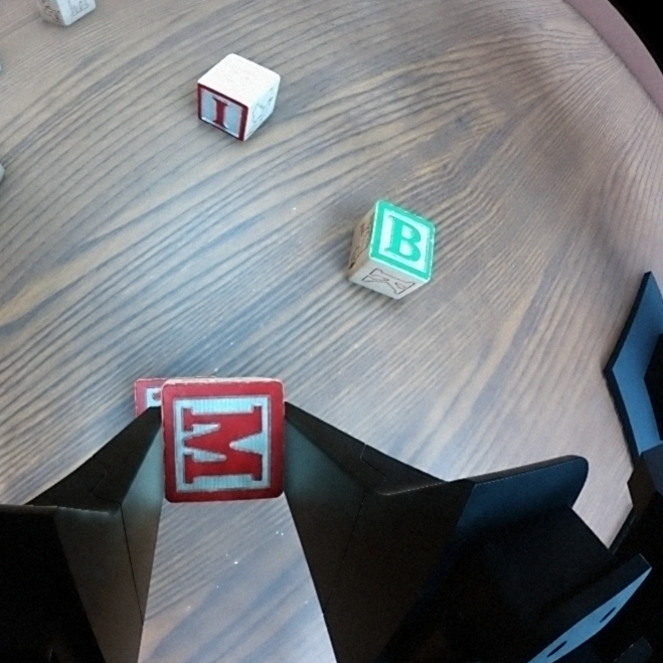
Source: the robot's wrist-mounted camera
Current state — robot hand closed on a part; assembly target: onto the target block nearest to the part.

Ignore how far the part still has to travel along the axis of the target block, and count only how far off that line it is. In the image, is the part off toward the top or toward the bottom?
Bottom
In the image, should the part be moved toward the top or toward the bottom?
Top
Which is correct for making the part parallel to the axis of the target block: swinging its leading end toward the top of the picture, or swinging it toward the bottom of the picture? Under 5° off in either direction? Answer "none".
Down
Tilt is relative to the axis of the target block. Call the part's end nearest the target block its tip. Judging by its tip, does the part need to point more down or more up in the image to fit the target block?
down
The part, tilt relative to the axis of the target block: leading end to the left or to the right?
Left
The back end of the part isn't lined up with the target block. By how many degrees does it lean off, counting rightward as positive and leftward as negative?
+2°
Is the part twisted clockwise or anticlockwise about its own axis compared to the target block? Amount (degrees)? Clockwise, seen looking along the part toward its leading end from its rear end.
1° clockwise
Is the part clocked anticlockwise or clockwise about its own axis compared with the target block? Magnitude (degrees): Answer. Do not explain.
1° clockwise
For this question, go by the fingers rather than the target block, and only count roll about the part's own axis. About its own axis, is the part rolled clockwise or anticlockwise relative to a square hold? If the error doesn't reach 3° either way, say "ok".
ok
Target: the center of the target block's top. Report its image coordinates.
(177, 419)
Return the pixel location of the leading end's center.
(214, 425)
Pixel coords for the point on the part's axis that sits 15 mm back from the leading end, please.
(218, 433)
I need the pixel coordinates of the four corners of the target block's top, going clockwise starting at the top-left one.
(133, 379), (218, 375), (221, 459), (137, 463)
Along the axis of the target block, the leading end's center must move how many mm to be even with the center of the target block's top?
Hard to tell when looking along the axis: about 13 to 29 mm. A side view would settle it.
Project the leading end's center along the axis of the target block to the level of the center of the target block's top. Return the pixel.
(212, 424)
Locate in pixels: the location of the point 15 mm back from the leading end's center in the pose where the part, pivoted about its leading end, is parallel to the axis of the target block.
(216, 427)
